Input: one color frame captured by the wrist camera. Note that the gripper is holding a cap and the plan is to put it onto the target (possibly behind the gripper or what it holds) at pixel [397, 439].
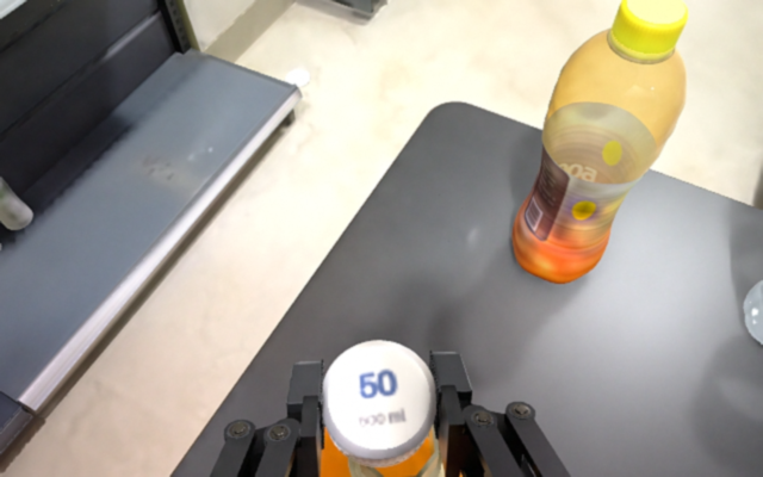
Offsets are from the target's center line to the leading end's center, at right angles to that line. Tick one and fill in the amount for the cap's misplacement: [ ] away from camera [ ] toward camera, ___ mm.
Away from camera, 6 mm
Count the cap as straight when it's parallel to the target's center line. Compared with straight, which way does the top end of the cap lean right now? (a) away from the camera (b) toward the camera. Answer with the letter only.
b
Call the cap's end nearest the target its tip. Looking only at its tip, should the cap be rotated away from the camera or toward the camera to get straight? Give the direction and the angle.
Toward the camera, 7°
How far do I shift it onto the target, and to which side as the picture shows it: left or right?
6 mm to the right
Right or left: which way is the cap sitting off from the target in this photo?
left
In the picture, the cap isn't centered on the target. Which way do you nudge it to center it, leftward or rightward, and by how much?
Rightward, 6 mm
